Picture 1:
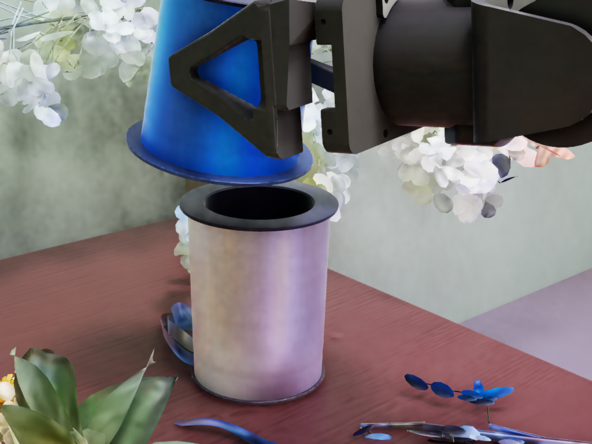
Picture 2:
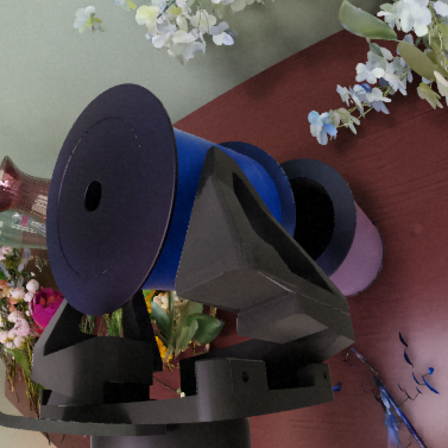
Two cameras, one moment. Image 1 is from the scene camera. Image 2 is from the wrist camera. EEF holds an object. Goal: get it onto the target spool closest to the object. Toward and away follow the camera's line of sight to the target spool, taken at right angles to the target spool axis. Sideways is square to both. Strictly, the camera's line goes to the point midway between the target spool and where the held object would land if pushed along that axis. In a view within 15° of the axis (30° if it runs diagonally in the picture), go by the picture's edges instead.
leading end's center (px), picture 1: (220, 148)
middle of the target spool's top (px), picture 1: (259, 201)
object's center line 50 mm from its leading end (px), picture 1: (232, 54)
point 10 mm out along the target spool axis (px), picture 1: (259, 183)
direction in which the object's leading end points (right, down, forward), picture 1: [-0.15, 0.90, 0.41]
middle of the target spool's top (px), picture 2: (290, 223)
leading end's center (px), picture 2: (220, 221)
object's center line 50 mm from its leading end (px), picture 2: (157, 208)
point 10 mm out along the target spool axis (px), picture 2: (282, 218)
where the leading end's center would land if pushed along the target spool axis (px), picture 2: (253, 234)
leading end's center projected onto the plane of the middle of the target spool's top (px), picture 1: (220, 212)
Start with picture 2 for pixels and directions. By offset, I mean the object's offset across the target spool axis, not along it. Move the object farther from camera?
No
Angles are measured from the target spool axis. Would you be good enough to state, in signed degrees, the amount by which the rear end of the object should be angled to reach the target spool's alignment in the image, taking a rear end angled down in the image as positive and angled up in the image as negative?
-6°
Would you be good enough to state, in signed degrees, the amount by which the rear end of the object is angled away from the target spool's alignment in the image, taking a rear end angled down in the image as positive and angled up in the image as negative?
+6°
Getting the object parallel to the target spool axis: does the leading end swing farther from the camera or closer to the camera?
closer
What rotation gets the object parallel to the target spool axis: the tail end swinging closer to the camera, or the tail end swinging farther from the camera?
farther
